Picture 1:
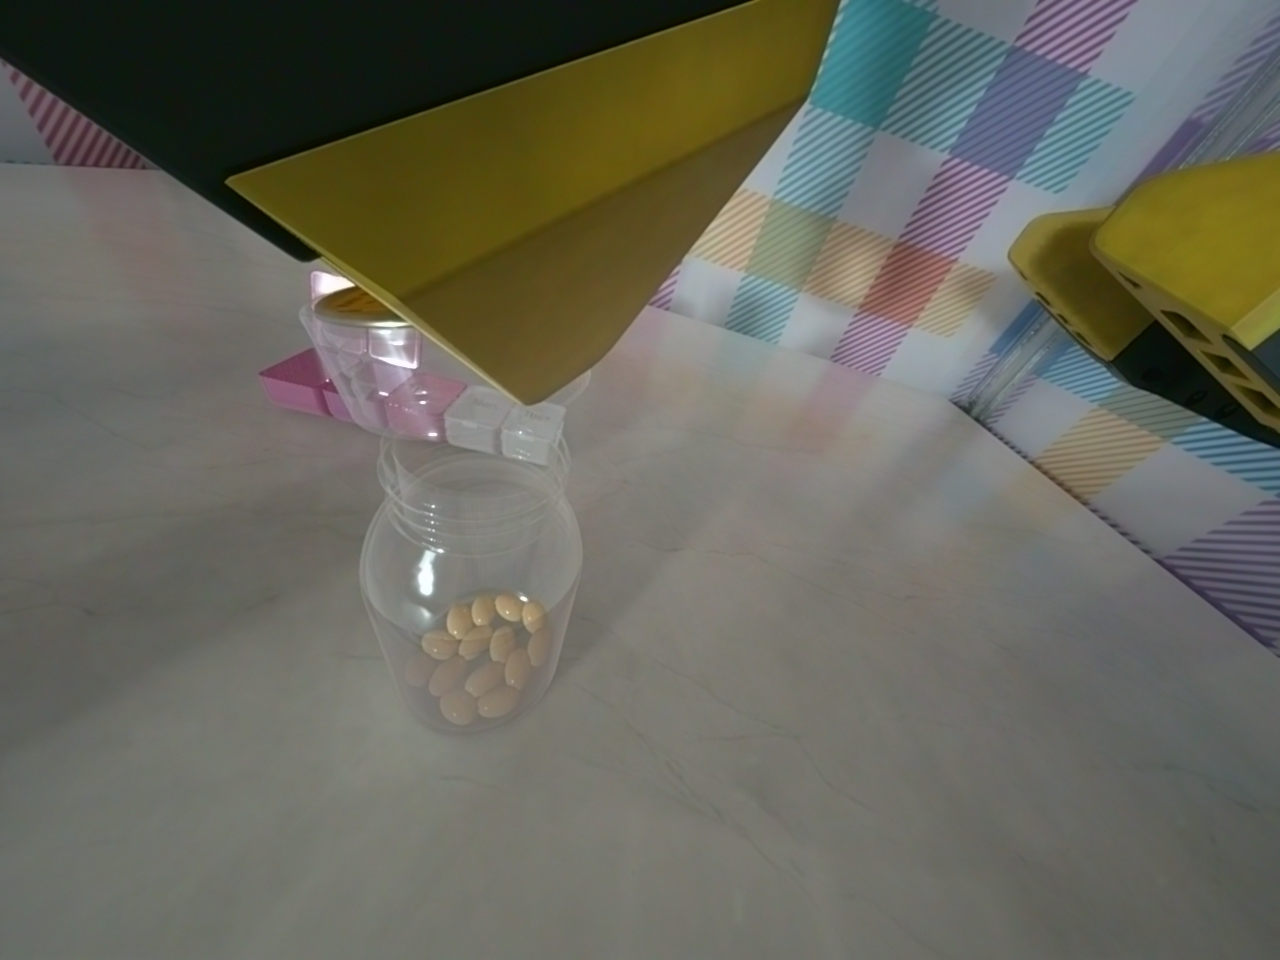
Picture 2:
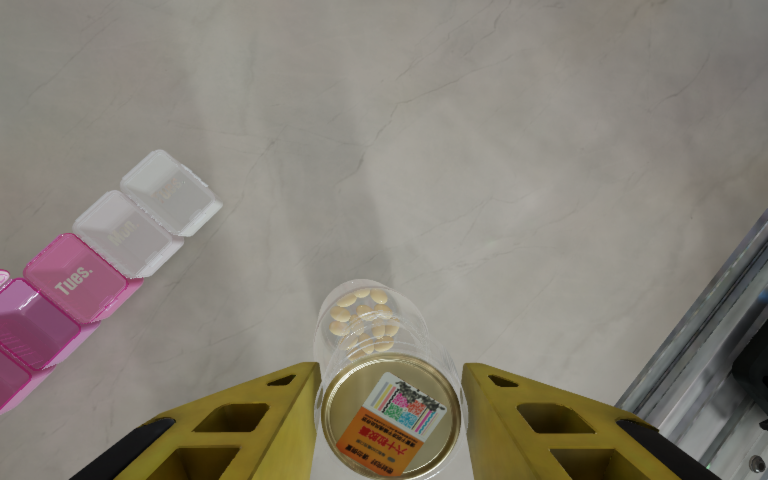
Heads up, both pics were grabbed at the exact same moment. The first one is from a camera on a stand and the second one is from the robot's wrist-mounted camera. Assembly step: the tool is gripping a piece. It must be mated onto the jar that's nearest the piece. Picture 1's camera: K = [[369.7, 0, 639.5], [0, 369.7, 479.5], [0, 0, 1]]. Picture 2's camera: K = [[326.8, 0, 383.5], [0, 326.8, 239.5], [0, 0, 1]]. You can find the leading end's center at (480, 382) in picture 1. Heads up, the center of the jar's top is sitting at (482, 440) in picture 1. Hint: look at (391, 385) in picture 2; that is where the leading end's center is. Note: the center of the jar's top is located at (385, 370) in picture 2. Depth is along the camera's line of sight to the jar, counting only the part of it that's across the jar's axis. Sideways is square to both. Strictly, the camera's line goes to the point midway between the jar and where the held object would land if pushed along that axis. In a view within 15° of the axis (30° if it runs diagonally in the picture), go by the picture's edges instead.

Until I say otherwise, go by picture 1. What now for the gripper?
Swing the piece's tail end 14.7 deg right and 6.3 deg closer to the camera, pivoting on its leading end. Then guide it straight on.
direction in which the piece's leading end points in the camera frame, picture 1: [0.02, 0.79, 0.61]
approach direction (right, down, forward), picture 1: [-0.25, 0.75, 0.61]
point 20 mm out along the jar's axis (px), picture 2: (397, 395)
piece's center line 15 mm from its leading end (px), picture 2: (390, 419)
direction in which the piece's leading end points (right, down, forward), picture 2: [0.04, -0.13, 0.99]
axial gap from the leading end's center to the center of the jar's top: 12 mm
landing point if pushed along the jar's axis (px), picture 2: (384, 371)
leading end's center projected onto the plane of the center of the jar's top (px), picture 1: (480, 439)
